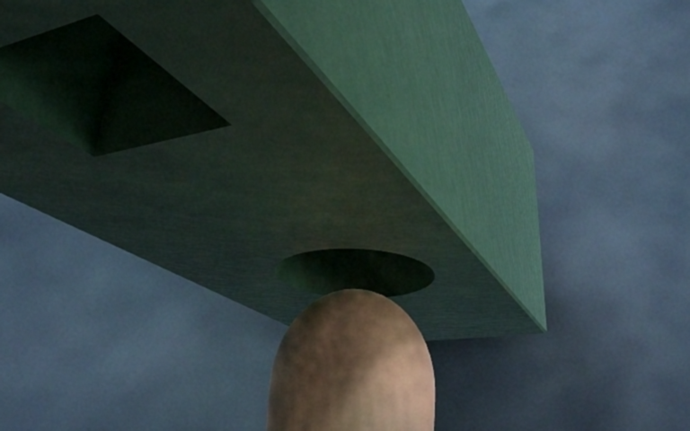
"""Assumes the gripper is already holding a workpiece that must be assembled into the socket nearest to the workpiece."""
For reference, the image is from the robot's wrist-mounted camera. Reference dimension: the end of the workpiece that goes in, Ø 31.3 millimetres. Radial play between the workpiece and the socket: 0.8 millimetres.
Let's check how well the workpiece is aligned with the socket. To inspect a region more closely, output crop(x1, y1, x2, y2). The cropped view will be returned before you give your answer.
crop(200, 111, 520, 431)
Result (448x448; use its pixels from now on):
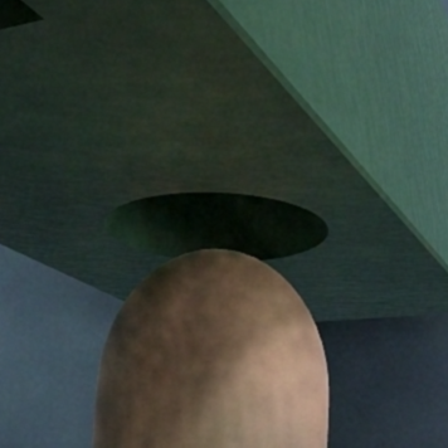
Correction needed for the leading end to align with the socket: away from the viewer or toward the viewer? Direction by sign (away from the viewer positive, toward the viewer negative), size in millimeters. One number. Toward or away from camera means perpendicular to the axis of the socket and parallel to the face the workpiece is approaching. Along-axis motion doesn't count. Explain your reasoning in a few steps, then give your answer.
Leading end at (220, 251), socket at (215, 230)
Gap along the axis ≈ 4.1 mm
Pushed straight in, it lands at (221, 223)
Its miss has a component of 7.2 px toward the viewer
Scale that way ≈ 2.14 px/mm
Offset = 7.2 / 2.14 = 3.4 mm
Final answer: +3.4
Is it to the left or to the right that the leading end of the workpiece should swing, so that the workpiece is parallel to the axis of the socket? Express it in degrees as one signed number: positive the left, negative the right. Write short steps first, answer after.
Leading end at (220, 251)
20 mm back along its center line: (211, 395)
If it were straight, that would be at (215, 395)
The difference has a component of 3.7 px to the left
At about 7.43 px/mm, that's 3.7 / 7.43 = 0.5 mm
Its back end leans asin(0.5 / 20) = 1° that way, so its leading end points to the right
Final answer: +1
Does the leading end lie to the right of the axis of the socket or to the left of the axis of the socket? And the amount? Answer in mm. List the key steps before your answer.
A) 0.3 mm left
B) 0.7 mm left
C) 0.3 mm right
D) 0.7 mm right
Leading end at (220, 251), socket at (215, 230)
Gap along the axis ≈ 4.1 mm
Pushed straight in, it lands at (221, 223)
Its miss has a component of 5.1 px to the right
Scale that way ≈ 6.88 px/mm
Offset = 5.1 / 6.88 = 0.7 mm
Final answer: D
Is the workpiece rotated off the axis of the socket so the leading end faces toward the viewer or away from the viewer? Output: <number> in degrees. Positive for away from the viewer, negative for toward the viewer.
-4
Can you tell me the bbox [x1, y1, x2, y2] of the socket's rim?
[104, 192, 328, 262]
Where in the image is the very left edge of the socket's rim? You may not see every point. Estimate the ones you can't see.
(104, 226)
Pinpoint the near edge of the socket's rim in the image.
(216, 192)
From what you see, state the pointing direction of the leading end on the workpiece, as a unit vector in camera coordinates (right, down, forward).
[0.06, -0.94, 0.33]
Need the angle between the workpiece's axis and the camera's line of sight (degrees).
77°
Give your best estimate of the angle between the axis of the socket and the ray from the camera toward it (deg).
72°
